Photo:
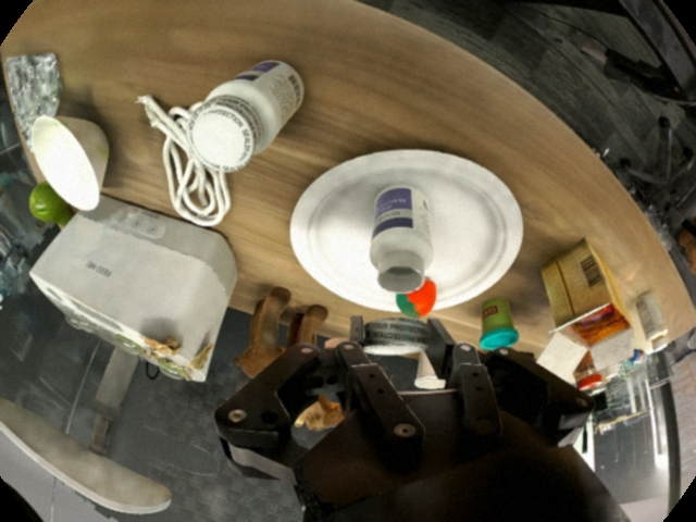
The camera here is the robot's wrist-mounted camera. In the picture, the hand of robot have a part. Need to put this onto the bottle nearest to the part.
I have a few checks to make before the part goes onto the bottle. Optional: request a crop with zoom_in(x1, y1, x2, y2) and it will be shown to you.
zoom_in(350, 260, 490, 400)
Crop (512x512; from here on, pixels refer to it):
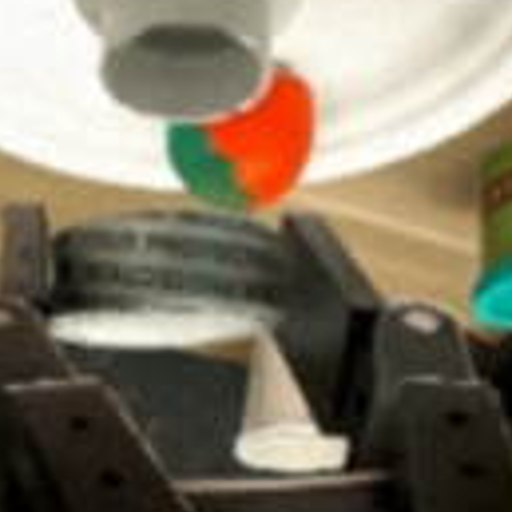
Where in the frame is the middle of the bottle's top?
(185, 76)
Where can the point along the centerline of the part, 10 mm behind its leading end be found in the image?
(163, 298)
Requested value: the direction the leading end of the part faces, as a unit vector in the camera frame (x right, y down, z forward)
[0.03, -0.89, 0.46]
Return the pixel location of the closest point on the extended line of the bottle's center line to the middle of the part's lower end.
(179, 241)
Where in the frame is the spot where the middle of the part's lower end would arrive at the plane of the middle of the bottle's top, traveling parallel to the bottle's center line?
(170, 74)
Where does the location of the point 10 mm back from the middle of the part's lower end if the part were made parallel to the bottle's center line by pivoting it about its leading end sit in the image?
(159, 294)
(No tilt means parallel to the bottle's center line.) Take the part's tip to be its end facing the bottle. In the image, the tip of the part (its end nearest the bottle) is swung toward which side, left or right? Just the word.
left
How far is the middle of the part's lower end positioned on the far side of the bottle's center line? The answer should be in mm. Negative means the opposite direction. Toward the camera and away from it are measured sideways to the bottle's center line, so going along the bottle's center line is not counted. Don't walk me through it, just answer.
0
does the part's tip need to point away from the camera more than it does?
yes
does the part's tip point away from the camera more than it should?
no
